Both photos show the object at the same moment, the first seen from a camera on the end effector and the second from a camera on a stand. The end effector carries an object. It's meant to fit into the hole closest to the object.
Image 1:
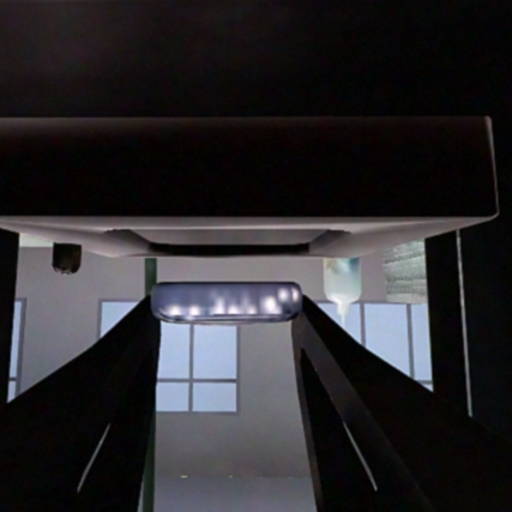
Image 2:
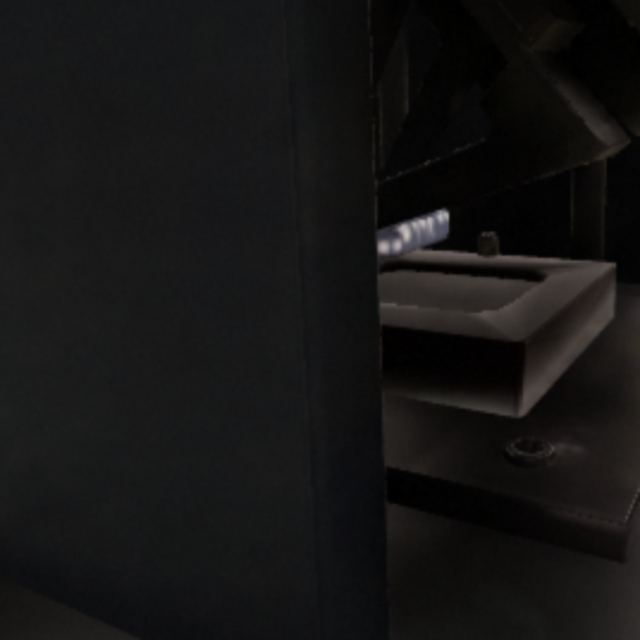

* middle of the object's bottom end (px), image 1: (225, 282)
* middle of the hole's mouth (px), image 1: (228, 245)
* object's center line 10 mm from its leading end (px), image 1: (225, 317)
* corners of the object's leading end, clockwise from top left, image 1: (146, 281), (308, 281), (278, 283), (167, 284)
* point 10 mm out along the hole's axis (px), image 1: (228, 288)
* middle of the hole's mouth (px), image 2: (431, 281)
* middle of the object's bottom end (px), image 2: (355, 243)
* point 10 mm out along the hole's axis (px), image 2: (431, 243)
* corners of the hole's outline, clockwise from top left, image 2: (295, 293), (388, 257), (558, 270), (492, 315)
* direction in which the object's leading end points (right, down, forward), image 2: [0.04, 0.98, 0.21]
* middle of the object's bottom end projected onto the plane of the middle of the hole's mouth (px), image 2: (356, 273)
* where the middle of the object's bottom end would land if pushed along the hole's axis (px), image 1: (225, 254)
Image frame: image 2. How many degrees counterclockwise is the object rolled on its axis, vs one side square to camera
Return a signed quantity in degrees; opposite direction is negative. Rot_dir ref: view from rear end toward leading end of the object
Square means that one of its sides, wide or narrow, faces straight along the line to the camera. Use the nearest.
-35.2
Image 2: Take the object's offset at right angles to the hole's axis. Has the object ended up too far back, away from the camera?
Yes
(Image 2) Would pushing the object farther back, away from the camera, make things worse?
Yes
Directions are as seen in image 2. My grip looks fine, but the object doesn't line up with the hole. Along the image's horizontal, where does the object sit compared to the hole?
To the left of it.
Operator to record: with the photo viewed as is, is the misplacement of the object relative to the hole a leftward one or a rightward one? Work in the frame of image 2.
Leftward
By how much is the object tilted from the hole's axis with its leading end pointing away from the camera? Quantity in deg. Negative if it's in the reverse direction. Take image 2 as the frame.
+0.4
